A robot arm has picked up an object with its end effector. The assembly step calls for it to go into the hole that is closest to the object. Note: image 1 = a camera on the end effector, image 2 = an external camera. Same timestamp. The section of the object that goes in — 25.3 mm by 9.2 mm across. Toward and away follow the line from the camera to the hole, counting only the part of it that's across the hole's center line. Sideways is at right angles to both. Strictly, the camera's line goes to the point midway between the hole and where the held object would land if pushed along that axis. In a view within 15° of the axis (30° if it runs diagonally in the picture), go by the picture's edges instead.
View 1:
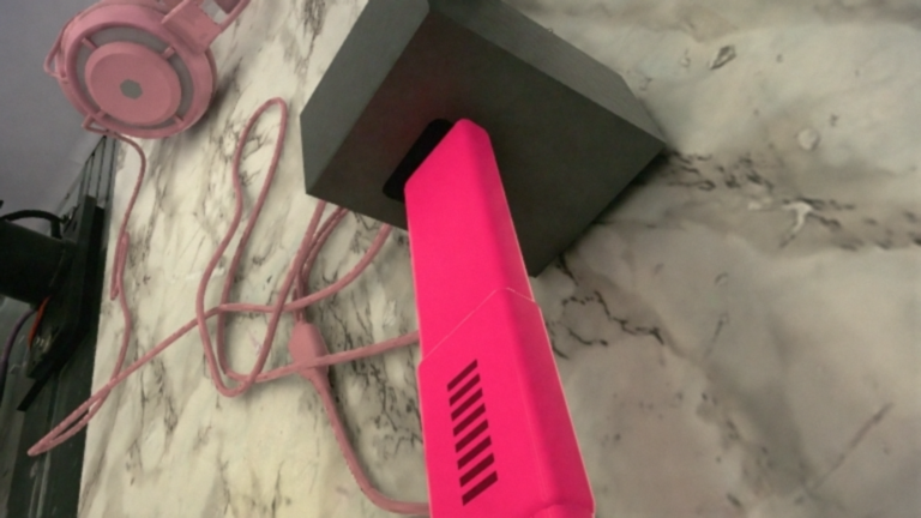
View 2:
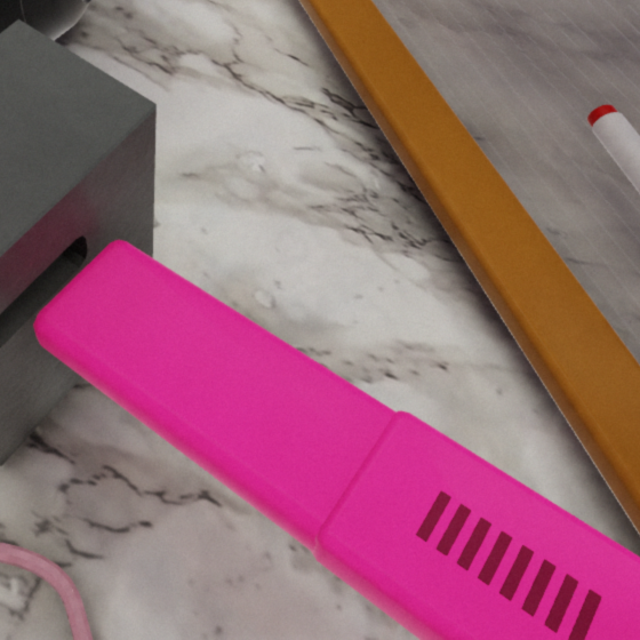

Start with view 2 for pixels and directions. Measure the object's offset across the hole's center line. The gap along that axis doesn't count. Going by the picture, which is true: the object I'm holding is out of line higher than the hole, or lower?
higher

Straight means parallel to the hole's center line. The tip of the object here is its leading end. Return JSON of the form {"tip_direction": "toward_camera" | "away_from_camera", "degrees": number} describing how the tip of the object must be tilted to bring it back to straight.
{"tip_direction": "toward_camera", "degrees": 6}

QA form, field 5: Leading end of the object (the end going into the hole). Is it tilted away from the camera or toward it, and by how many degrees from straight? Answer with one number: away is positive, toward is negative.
6°

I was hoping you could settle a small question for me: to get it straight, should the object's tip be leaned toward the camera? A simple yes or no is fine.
Yes

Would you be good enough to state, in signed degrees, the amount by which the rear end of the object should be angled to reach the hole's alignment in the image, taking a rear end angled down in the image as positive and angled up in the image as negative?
+2°

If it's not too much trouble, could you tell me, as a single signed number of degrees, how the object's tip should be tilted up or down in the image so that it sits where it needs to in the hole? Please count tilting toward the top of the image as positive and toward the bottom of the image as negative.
+2°

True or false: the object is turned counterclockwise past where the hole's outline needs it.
False

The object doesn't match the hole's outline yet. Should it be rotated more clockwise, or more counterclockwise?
It should be rotated more counterclockwise.

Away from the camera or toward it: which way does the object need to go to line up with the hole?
toward

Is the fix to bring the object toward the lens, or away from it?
Toward the lens, 3.3 mm.

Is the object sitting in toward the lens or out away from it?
out
